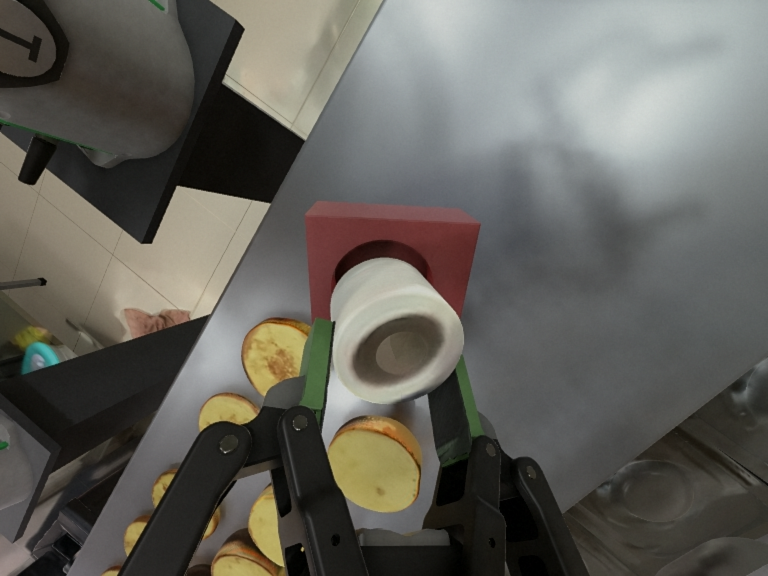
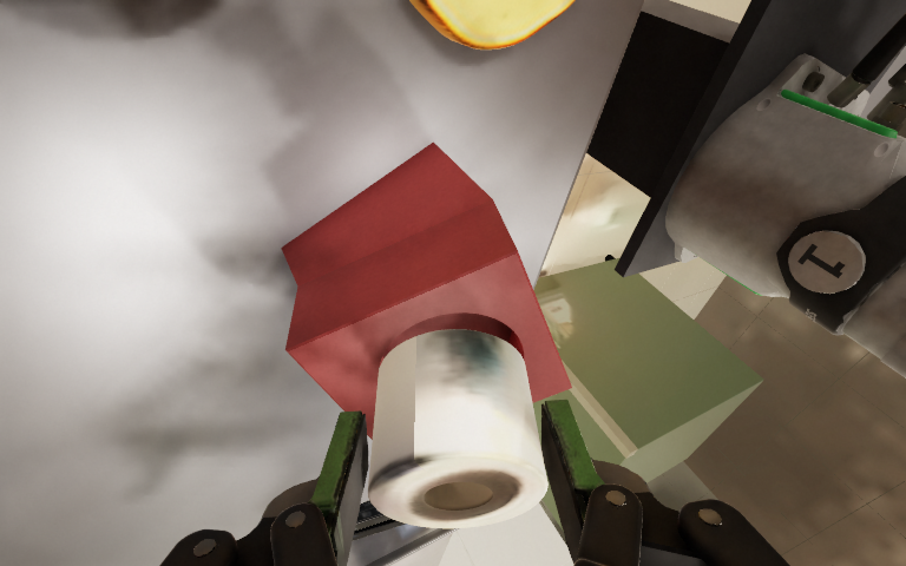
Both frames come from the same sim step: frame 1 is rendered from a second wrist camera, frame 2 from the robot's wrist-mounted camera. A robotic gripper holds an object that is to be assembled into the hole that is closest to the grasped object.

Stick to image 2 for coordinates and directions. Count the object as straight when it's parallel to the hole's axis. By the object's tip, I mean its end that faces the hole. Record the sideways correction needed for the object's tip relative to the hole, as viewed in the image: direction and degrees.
Left, 6.9°
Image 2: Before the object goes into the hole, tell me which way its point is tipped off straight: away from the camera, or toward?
Toward
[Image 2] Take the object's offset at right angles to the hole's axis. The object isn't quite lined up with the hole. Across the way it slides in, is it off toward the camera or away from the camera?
toward
